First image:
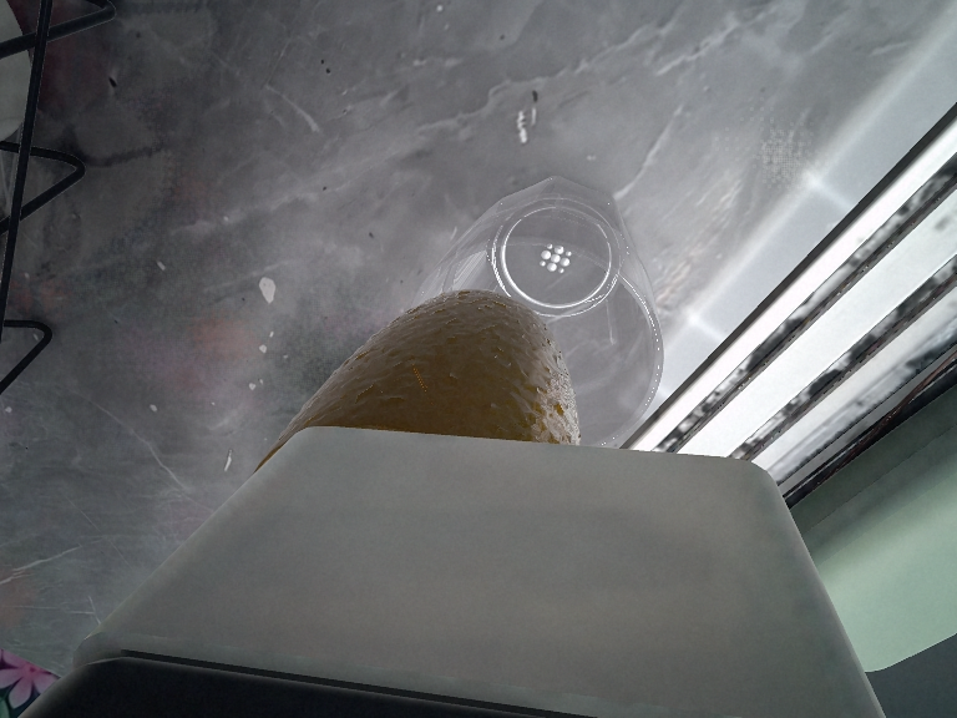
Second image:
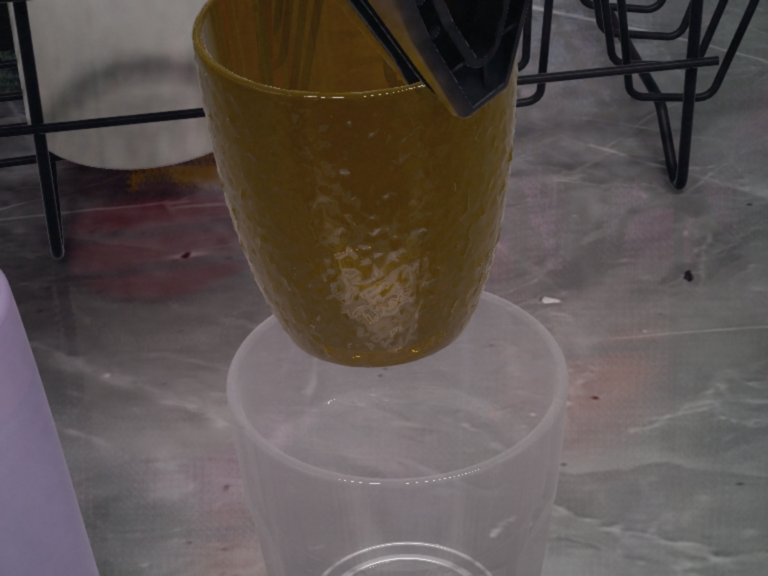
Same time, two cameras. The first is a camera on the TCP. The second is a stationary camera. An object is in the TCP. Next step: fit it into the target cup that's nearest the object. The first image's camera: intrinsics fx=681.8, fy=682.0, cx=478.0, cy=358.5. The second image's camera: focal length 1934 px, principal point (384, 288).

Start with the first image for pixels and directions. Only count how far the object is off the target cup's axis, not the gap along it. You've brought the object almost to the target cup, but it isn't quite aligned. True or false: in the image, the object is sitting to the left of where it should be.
True
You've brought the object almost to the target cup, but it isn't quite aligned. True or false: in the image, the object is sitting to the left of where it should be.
True
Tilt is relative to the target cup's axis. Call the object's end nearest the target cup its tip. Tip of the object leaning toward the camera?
Yes
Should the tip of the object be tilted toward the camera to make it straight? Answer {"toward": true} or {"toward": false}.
{"toward": false}
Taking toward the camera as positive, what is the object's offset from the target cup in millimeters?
1.7 mm
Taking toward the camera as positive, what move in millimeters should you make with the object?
-1.7 mm
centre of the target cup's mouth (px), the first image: (529, 359)
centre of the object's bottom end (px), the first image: (482, 357)
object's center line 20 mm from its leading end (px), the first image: (468, 394)
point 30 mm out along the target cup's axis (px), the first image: (514, 414)
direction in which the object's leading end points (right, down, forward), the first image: [0.21, -0.54, 0.81]
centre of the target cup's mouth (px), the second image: (397, 373)
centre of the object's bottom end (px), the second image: (377, 310)
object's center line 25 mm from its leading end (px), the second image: (370, 226)
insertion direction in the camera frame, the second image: [0.03, 0.82, 0.57]
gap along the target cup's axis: 9.3 mm
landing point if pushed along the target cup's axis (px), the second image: (378, 341)
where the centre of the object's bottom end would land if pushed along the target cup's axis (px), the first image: (488, 341)
